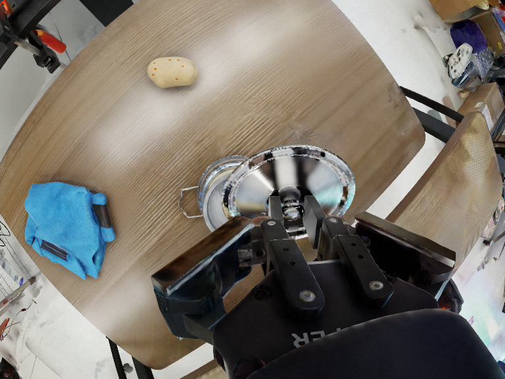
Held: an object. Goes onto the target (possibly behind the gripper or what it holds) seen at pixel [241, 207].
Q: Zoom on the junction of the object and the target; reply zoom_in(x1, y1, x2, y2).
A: zoom_in(100, 110, 360, 370)
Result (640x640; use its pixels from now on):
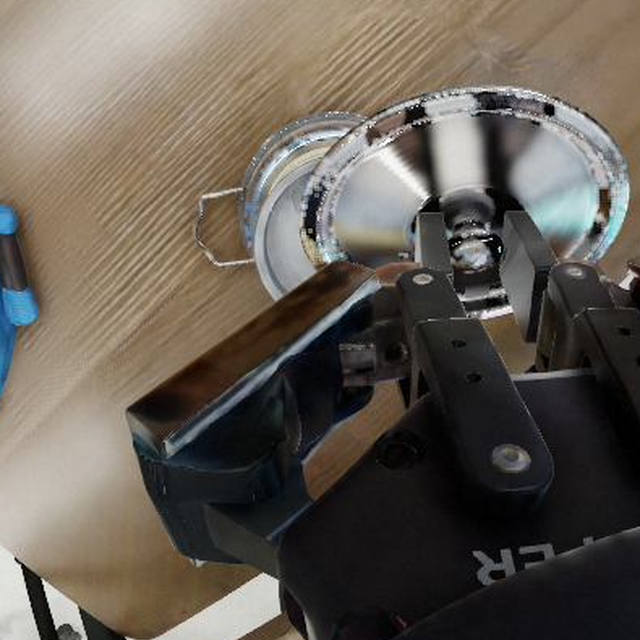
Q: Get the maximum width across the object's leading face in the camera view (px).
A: 280 px
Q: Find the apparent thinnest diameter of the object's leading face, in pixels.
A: 194 px
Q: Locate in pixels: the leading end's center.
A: (466, 220)
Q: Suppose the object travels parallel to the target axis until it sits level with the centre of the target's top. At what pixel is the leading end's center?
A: (435, 199)
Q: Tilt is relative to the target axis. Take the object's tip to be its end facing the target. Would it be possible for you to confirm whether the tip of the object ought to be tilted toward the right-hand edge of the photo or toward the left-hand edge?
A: It ought to be tilted toward the left-hand edge.
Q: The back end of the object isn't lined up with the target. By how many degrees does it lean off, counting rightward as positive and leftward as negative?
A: -4°
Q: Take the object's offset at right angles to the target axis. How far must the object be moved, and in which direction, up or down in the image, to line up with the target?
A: 14.2 mm down
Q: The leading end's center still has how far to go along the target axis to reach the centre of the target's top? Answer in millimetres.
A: Can't tell exactly from nearly end-on: probably 38 to 60 mm. A side view would help.
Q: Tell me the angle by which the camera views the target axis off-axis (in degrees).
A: 13°
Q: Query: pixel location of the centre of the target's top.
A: (349, 240)
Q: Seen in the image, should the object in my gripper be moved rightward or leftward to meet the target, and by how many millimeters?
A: Leftward, 31.3 mm
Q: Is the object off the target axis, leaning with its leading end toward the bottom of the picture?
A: no
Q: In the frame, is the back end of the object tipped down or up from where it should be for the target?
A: down
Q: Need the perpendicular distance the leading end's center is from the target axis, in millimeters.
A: 34.4 mm
